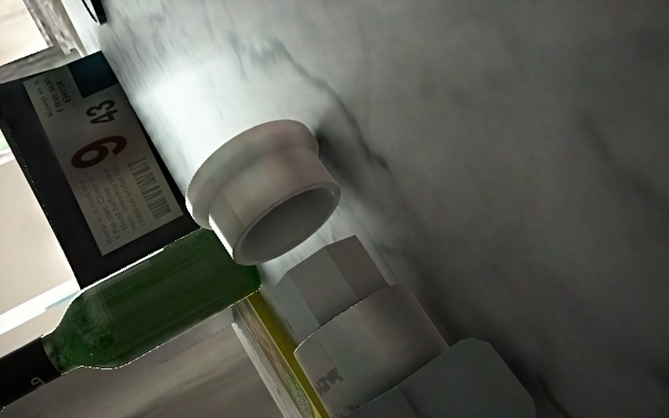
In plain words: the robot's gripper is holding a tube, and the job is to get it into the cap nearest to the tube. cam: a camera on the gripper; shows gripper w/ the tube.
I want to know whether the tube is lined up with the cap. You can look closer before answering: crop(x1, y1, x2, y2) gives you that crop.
crop(150, 98, 470, 418)
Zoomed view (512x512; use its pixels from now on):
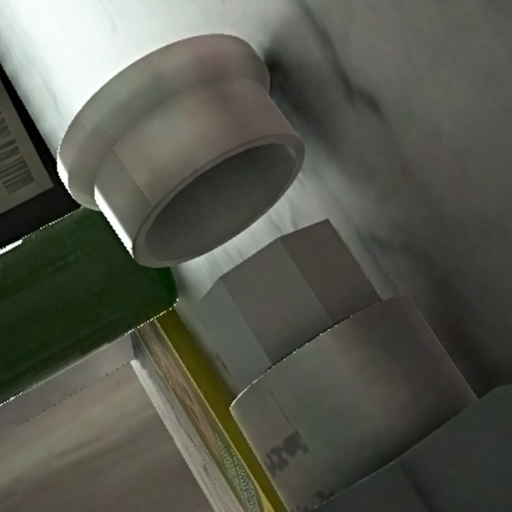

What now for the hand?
Tilt the tube's tail end 3.1° to the right and 3.5° toward the viewer, pivoting on its leading end. Shift the tube 0.3 cm toward the viewer. Then push it straight in.

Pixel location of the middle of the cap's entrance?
(222, 204)

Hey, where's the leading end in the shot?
(267, 268)

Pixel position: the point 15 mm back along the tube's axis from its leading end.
(324, 359)

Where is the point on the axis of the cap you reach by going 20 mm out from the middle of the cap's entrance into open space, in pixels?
(302, 317)

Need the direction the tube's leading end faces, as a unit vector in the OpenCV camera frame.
[-0.53, -0.80, 0.30]

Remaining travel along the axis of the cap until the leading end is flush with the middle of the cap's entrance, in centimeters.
1.1 cm

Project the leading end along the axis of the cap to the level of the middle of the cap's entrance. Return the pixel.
(226, 210)

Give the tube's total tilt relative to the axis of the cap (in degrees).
4.7
